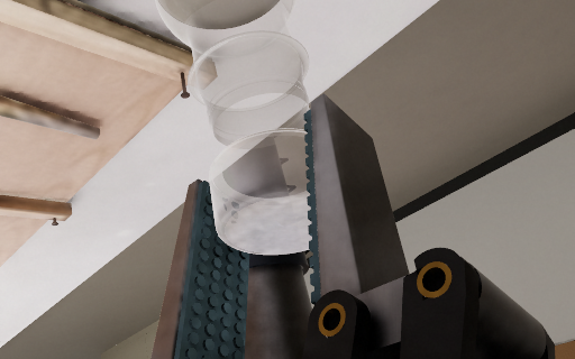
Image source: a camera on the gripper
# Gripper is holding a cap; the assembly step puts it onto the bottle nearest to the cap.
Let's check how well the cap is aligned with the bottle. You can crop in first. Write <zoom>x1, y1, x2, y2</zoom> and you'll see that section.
<zoom>120, 20, 350, 250</zoom>
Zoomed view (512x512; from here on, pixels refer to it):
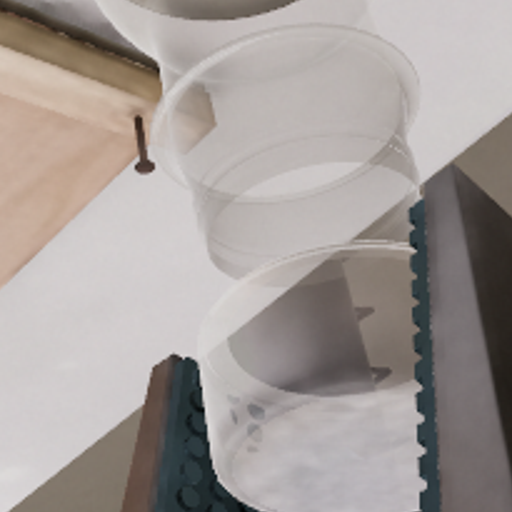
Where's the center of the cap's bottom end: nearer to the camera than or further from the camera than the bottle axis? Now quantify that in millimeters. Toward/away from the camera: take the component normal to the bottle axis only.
nearer, 0.3 mm
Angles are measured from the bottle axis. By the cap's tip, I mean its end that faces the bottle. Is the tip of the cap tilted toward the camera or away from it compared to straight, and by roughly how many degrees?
Away from the camera, 8.1°
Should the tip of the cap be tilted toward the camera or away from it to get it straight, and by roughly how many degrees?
Toward the camera, 8.1°
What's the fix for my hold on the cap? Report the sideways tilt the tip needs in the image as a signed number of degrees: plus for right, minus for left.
-6.1°
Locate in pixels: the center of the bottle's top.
(311, 212)
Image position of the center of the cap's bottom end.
(350, 332)
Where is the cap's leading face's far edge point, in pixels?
(367, 407)
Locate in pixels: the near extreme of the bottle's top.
(293, 146)
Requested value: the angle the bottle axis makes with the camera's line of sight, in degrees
57.7°
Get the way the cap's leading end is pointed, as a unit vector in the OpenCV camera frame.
[-0.12, -0.83, 0.54]
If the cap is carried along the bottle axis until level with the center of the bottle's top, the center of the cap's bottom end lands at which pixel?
(317, 209)
